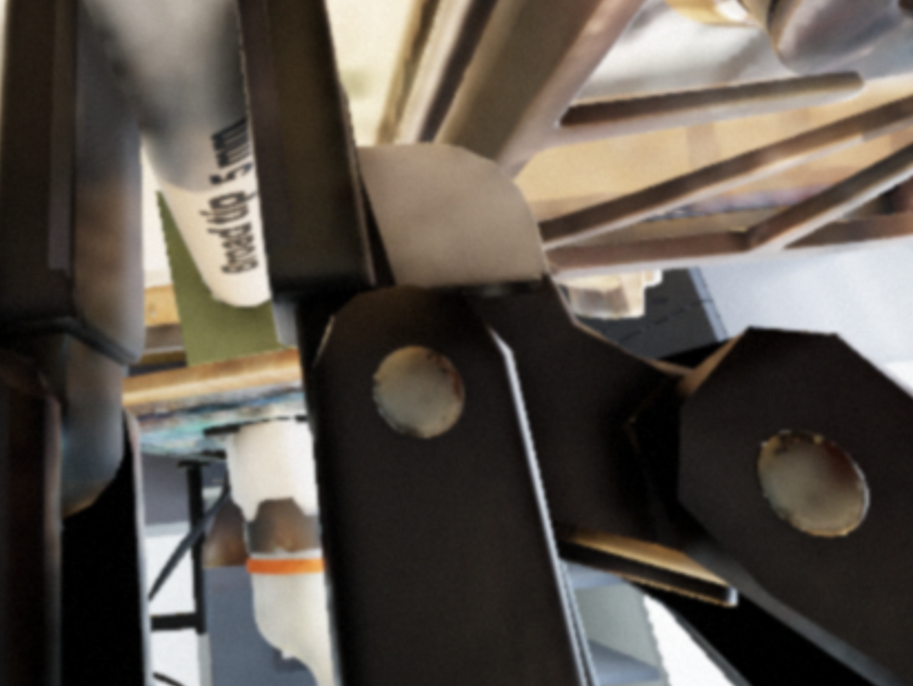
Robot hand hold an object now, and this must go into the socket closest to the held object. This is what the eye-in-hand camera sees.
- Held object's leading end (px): [244, 265]
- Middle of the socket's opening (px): [243, 267]
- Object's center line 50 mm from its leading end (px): [216, 155]
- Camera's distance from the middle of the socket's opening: 14.3 cm

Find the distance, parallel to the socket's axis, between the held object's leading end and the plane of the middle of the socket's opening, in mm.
Unclear from nearly end-on: roughly 0 to 10 mm. A side view would help.
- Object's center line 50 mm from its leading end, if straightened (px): [239, 279]
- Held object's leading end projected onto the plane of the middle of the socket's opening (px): [244, 264]

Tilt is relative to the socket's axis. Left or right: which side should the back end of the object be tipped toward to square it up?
Right

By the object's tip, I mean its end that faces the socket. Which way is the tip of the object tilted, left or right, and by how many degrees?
Right, 4 degrees

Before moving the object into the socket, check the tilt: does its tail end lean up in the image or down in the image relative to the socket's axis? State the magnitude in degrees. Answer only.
Up, 20 deg

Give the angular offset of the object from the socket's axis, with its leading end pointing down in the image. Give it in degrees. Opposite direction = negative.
20
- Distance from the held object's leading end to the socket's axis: 1 mm
